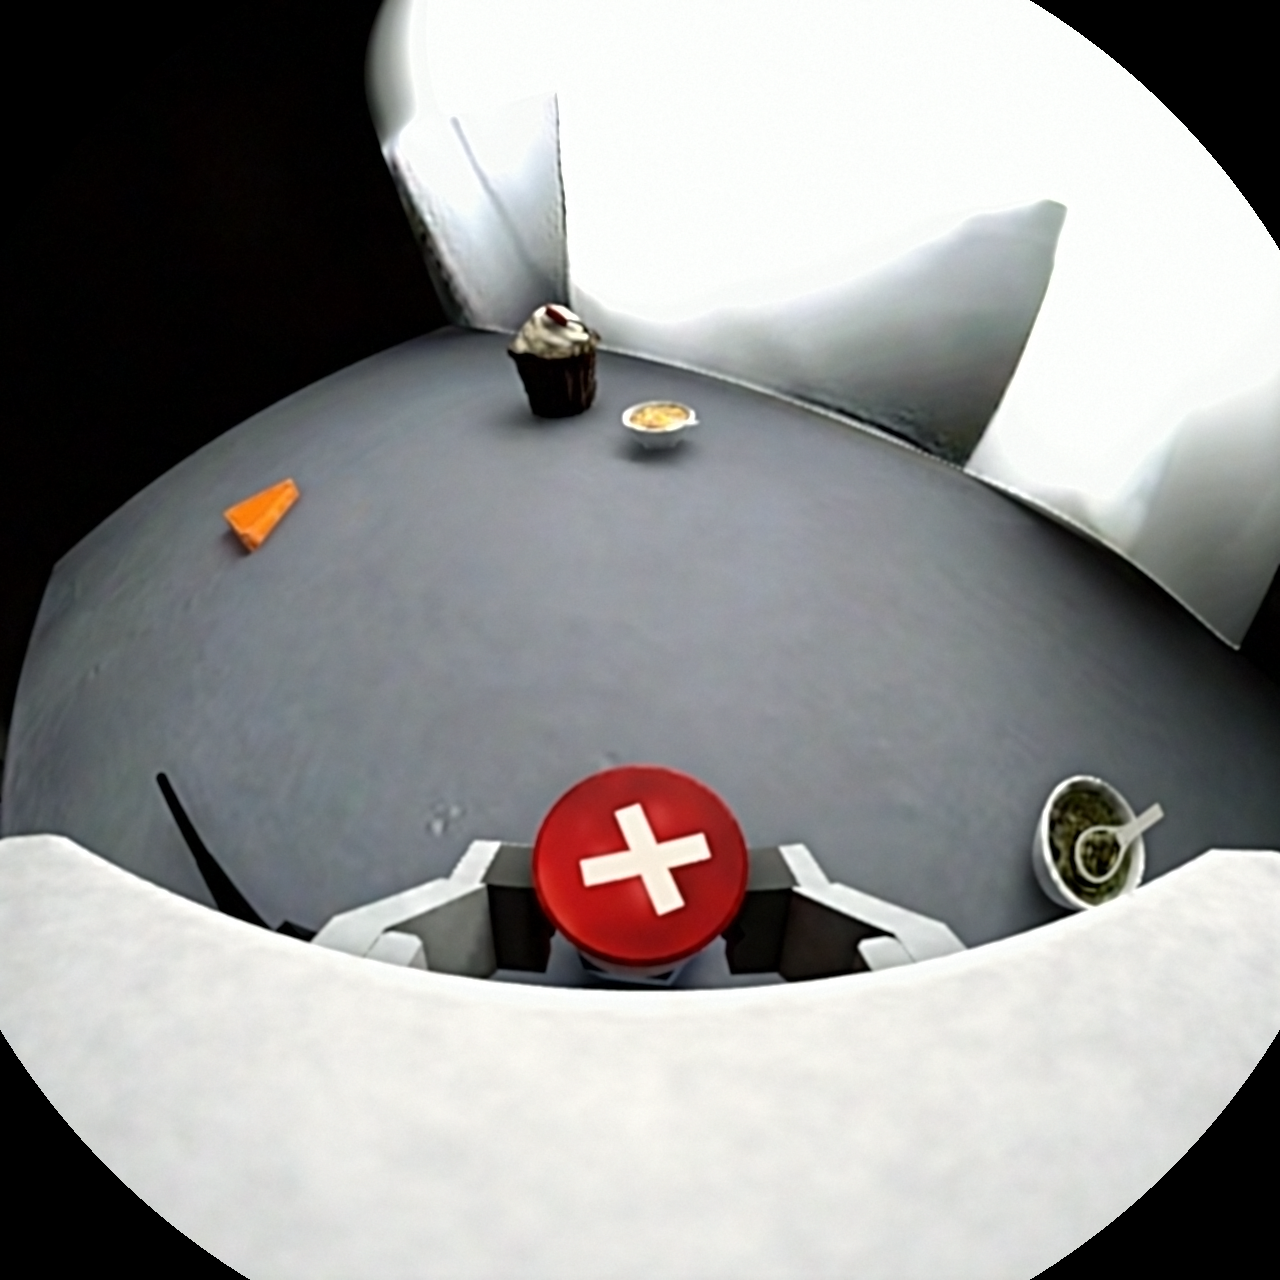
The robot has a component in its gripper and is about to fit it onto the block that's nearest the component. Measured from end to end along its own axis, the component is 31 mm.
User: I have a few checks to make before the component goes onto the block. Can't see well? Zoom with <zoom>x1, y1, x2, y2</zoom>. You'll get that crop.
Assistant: <zoom>480, 750, 790, 1060</zoom>
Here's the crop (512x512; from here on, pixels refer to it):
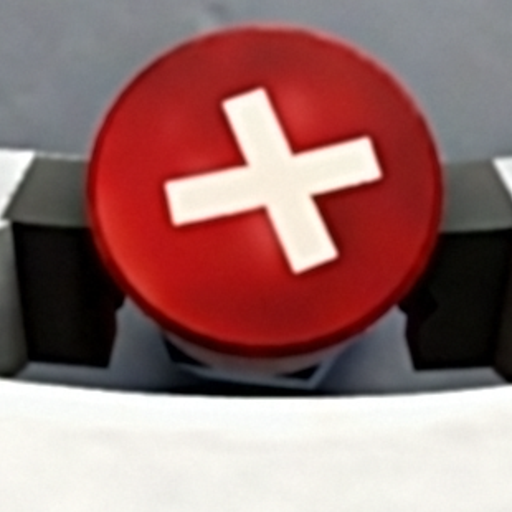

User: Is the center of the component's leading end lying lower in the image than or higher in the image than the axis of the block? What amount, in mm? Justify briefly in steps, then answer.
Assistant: Lower end at [261, 249], block at [255, 261]
Gap along the axis ≈ 6.1 mm
Pushed straight on, it lands at [264, 259]
Its miss has a component of 1.7 px up in the image
Scale that way ≈ 7.61 px/mm
Offset = 1.7 / 7.61 = 0.2 mm
So: 0.2 mm higher
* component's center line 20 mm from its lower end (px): [263, 209]
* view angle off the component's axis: 11°
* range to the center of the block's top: 11.0 cm
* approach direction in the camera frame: [0.06, 0.65, 0.76]
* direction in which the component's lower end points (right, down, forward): [-0.02, 0.65, 0.76]
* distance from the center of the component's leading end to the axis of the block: 1.1 mm
